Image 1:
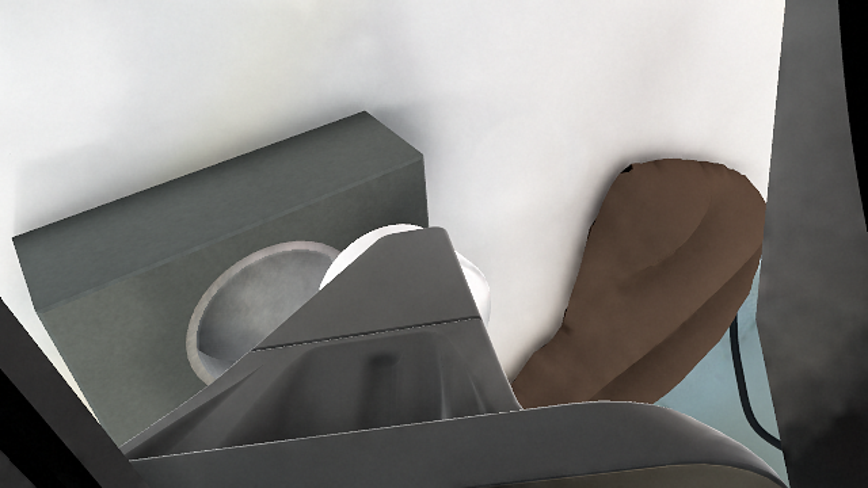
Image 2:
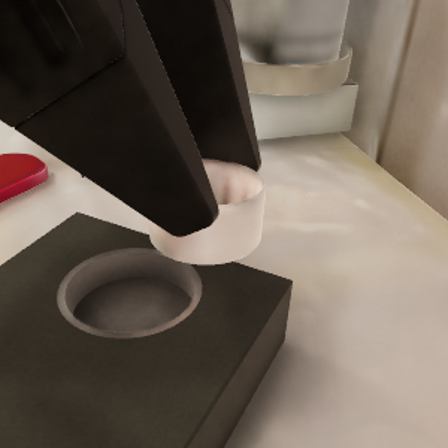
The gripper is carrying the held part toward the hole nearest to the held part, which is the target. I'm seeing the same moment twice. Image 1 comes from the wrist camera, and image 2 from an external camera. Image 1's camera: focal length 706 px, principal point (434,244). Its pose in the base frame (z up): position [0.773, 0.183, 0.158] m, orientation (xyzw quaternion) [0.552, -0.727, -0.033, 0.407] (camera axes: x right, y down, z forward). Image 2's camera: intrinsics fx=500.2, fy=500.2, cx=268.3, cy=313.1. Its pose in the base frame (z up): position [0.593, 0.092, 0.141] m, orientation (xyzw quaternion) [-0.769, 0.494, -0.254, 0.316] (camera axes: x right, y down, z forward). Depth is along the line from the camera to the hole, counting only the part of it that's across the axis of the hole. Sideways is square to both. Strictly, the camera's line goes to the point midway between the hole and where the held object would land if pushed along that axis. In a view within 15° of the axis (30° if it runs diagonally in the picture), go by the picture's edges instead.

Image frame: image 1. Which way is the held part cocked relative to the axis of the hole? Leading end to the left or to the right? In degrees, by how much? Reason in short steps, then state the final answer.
Leading end at (383,288)
10 mm back along its center line: (409,317)
If it were straight, that would be at (412,319)
The difference has a component of 1.2 px to the left
At about 5.75 px/mm, that's 1.2 / 5.75 = 0.2 mm
Its tail end leans asin(0.2 / 10) = 1° that way, so its leading end points to the right
So: Right, 1°

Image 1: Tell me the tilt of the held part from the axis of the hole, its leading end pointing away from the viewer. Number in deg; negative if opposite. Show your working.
Leading end at (383,288)
10 mm back along its center line: (409,317)
If it were straight, that would be at (412,319)
The difference has a component of 3.3 px toward the viewer
At about 3.64 px/mm, that's 3.3 / 3.64 = 0.9 mm
Its tail end leans asin(0.9 / 10) = 5° that way, so its leading end points away from the viewer
So: 5

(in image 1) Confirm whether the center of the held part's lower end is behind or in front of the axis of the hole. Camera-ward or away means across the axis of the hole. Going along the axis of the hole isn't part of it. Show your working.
Image 1: leading end at (383,288), hole at (279,321)
Image 2: leading end at (206,237), hole at (131,288)
Let g be the gap along the axis, d the offset away from image 1's camera, and s the offset to the right in image 1
s ≈ 19.0 mm
In image 1 it looks 6.1 mm out along the axis: 0.7 g + 0.71 d - 0.07 s = 6.1
In image 2 it looks 10.4 mm out along the axis: 0.78 g - 0.6 d - 0.21 s = 10.4
Solving: g = 15.1 mm, d = -4.4 mm
So: In front

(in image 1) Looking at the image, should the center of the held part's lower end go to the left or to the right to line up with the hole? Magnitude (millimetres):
Left, 19.0 mm
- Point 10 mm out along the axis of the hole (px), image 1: (301,351)
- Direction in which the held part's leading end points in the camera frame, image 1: [-0.51, -0.45, 0.73]
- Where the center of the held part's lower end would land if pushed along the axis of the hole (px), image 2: (206,284)
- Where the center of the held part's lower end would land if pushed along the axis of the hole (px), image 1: (345,247)
